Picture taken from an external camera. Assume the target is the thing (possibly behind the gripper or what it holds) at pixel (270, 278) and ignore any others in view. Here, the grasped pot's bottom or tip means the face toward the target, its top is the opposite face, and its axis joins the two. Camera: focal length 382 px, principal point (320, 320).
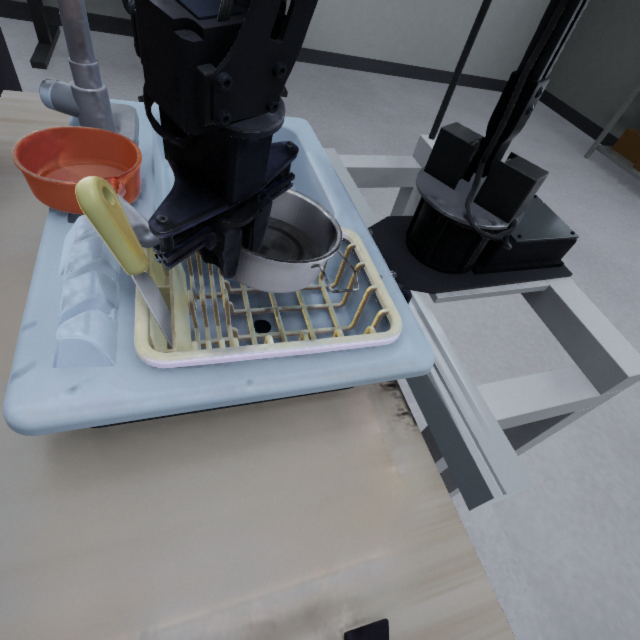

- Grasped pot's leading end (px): (266, 256)
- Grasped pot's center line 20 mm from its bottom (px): (271, 234)
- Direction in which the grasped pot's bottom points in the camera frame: [-0.30, 0.67, 0.68]
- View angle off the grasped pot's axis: 53 degrees
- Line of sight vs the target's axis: 46 degrees
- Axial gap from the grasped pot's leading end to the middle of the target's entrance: 10.3 mm
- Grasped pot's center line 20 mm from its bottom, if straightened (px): (269, 235)
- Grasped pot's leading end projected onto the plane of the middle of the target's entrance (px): (264, 266)
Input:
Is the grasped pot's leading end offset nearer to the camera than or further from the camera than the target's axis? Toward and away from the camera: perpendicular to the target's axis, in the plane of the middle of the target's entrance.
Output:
Further
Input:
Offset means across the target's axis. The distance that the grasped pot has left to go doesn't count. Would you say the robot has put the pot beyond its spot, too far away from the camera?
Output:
Yes
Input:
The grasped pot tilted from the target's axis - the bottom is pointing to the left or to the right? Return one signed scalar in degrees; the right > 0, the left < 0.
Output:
-5
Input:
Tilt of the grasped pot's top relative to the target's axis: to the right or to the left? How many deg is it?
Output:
5 degrees right
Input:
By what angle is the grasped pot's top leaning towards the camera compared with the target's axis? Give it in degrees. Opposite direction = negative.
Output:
-4
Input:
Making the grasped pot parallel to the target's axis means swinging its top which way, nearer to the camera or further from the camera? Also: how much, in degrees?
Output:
4 degrees nearer
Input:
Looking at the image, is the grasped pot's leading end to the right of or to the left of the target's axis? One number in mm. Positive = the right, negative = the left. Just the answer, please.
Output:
-5.6
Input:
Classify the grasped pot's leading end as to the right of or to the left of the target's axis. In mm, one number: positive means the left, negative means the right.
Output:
+5.6
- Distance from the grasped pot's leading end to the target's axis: 13.7 mm
